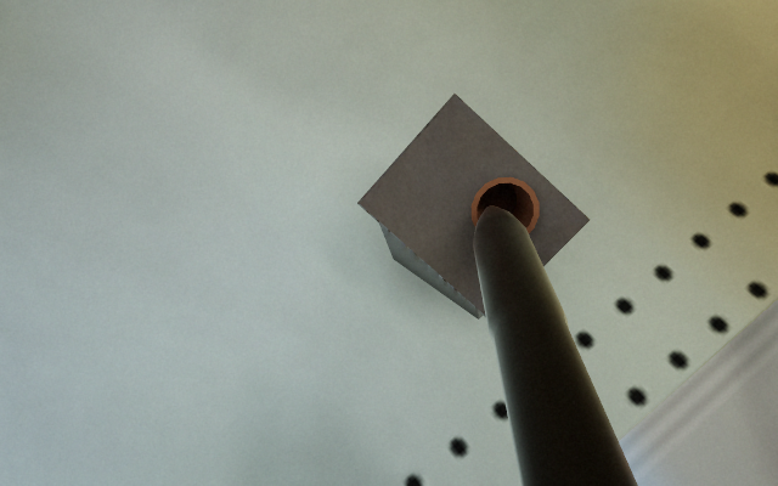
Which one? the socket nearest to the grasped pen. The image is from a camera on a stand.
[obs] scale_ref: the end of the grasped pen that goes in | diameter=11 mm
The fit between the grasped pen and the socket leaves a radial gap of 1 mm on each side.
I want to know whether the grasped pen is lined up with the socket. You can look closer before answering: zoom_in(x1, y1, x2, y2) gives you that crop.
zoom_in(410, 170, 570, 330)
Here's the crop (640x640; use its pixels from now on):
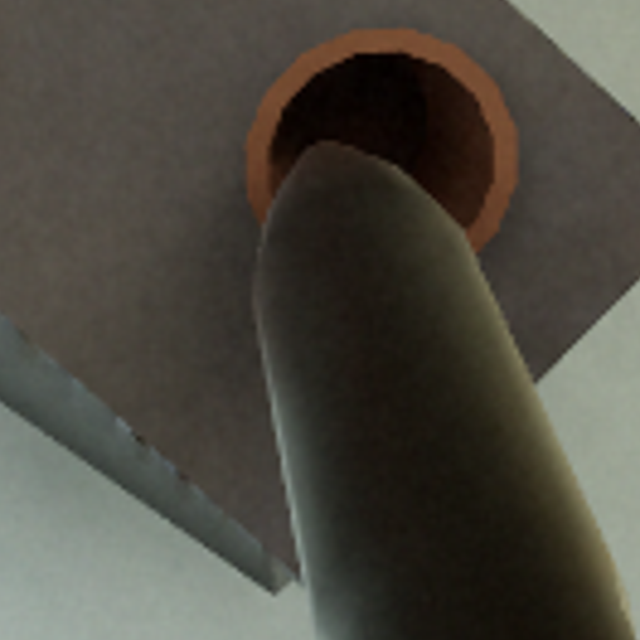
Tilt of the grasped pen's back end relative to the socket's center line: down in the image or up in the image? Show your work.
Leading end at (326, 166)
30 mm back along its center line: (400, 393)
If it were straight, that would be at (420, 258)
The difference has a component of 138.2 px down in the image
At about 22.07 px/mm, that's 138.2 / 22.07 = 6.3 mm
Its back end leans asin(6.3 / 30) = 12° that way, so its leading end points up in the image
=> down
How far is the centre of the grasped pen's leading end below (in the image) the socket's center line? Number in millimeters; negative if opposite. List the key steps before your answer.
Leading end at (326, 166), socket at (380, 163)
Gap along the axis ≈ 2.8 mm
Pushed straight in, it lands at (319, 160)
Its miss has a component of 3.2 px up in the image
Scale that way ≈ 16.88 px/mm
Offset = 3.2 / 16.88 = 0.2 mm
=> -0.2
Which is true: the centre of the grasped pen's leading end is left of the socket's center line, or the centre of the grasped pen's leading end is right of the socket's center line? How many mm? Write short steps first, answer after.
Leading end at (326, 166), socket at (380, 163)
Gap along the axis ≈ 2.8 mm
Pushed straight in, it lands at (319, 160)
Its miss has a component of 61.1 px left
Scale that way ≈ 17.13 px/mm
Offset = 61.1 / 17.13 = 3.6 mm
=> left, 3.6 mm
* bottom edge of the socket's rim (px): (376, 274)
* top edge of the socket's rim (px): (385, 50)
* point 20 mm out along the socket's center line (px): (446, 217)
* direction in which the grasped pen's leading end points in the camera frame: [0.06, -0.39, 0.92]
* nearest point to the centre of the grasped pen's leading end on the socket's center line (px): (388, 170)
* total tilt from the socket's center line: 12°
